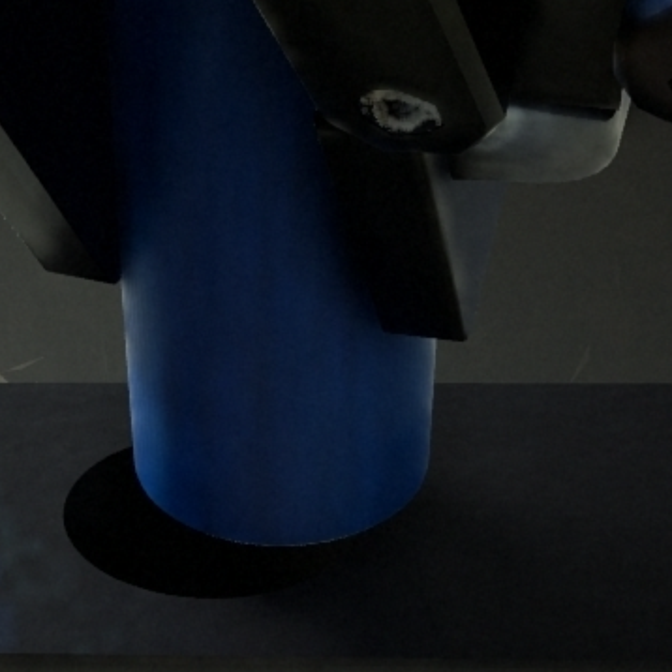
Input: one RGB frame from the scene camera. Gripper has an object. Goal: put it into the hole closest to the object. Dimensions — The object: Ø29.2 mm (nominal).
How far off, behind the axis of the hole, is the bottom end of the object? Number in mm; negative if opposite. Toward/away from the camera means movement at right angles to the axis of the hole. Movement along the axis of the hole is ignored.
-2

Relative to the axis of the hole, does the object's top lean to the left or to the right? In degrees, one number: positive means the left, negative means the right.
+1.8

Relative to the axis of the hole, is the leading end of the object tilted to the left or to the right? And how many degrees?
1.8 deg right

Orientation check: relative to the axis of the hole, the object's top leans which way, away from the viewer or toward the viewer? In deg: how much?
4.2 deg toward

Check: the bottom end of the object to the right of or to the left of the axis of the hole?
Right

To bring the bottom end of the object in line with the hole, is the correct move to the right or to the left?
Left
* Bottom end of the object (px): (279, 457)
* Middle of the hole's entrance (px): (211, 509)
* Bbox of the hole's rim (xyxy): [63, 434, 360, 598]
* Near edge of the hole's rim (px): (206, 598)
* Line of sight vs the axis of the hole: 56.6 deg
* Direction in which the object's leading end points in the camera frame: [0.07, 0.78, 0.62]
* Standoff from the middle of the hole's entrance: 8 mm
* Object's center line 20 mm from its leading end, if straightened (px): (286, 273)
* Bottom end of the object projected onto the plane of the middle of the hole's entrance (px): (277, 522)
